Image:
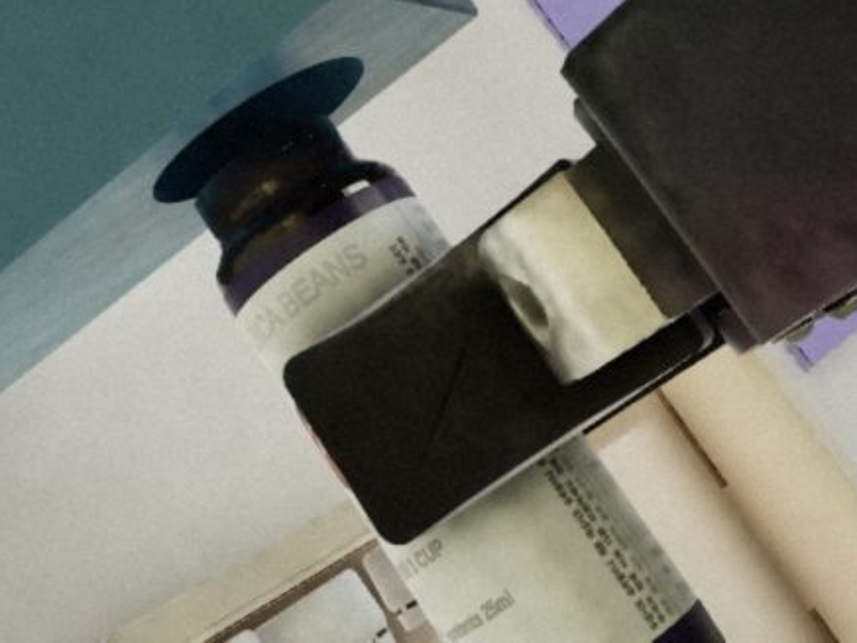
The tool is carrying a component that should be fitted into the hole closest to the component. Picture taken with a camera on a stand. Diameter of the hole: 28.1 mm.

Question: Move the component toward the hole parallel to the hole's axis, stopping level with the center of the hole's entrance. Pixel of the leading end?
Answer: x=248, y=141
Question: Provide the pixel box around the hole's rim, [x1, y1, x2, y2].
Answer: [152, 57, 363, 203]
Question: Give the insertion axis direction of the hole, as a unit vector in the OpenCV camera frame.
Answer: [-0.53, -0.80, 0.28]
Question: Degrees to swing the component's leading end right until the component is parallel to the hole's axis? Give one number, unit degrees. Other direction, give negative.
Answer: 1
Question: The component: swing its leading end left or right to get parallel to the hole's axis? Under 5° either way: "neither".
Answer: neither
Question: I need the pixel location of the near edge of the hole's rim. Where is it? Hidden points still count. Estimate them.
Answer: x=241, y=102
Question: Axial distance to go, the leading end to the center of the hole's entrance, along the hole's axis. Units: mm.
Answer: 3.0 mm
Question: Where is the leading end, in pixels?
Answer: x=262, y=163
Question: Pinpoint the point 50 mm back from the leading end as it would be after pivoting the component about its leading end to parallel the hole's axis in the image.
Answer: x=516, y=554
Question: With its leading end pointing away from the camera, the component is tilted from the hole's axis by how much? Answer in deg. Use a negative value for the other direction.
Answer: 1
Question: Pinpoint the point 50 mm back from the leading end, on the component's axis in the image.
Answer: x=523, y=550
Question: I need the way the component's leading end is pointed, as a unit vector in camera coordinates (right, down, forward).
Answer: [-0.54, -0.79, 0.29]
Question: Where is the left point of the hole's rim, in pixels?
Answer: x=155, y=200
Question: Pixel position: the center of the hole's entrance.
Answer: x=259, y=131
